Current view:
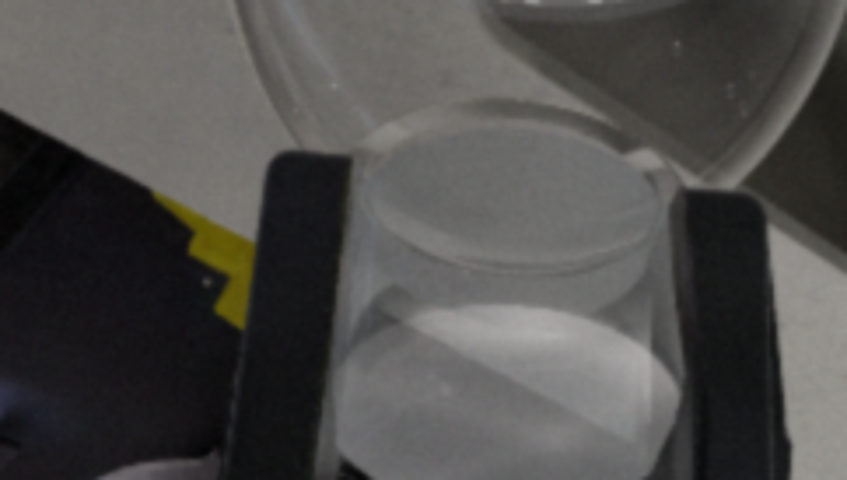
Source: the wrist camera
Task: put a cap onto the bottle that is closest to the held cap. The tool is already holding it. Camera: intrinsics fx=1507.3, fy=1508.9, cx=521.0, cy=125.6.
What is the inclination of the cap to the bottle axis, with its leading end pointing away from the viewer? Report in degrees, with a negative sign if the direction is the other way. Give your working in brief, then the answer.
Leading end at (508, 250)
10 mm back along its center line: (505, 340)
If it were straight, that would be at (499, 346)
The difference has a component of 5.4 px toward the viewer
At about 6.72 px/mm, that's 5.4 / 6.72 = 0.8 mm
Its rear end leans asin(0.8 / 10) = 5° that way, so its leading end points away from the viewer
Final answer: 5

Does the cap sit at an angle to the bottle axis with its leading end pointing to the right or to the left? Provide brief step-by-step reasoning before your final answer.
Leading end at (508, 250)
10 mm back along its center line: (505, 340)
If it were straight, that would be at (499, 346)
The difference has a component of 6.1 px to the right
At about 12.04 px/mm, that's 6.1 / 12.04 = 0.5 mm
Its rear end leans asin(0.5 / 10) = 3° that way, so its leading end points to the left
Final answer: left
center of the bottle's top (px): (507, 240)
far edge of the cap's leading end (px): (498, 354)
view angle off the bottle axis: 53 degrees
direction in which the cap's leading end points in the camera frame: [0.01, -0.69, 0.72]
